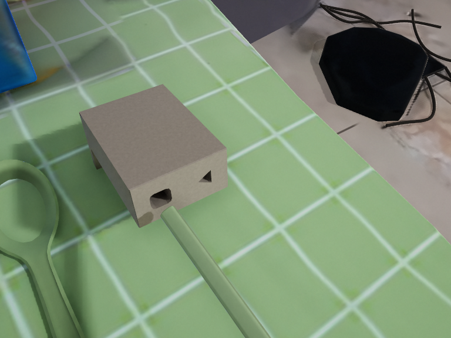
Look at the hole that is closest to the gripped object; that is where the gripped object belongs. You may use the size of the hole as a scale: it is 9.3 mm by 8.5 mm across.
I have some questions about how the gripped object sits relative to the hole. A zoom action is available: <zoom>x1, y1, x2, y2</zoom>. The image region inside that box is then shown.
<zoom>120, 170, 230, 280</zoom>
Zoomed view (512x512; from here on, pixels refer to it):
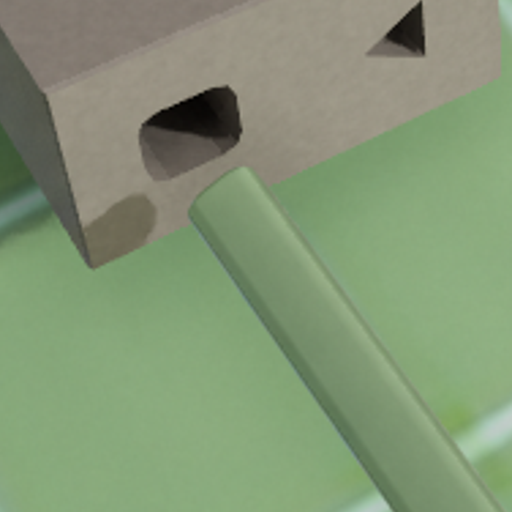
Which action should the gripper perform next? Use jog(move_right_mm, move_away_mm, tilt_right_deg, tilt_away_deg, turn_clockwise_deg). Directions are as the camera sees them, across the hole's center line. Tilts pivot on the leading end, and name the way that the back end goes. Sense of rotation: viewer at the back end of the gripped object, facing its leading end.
jog(0.7, 0.1, 0, 1, 21)
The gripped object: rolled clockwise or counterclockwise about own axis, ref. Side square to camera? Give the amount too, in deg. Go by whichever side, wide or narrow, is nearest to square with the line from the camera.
counterclockwise, 4.4 degrees
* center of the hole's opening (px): (191, 134)
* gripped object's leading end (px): (224, 195)
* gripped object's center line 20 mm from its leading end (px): (340, 358)
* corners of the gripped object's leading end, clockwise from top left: (176, 204), (240, 153), (270, 187), (207, 237)
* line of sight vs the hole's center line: 48.9 degrees
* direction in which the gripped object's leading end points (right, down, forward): [-0.54, -0.56, 0.63]
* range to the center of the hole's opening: 16.6 cm
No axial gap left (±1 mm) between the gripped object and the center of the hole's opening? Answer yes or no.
no
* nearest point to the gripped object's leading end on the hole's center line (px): (231, 191)
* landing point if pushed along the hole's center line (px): (184, 138)
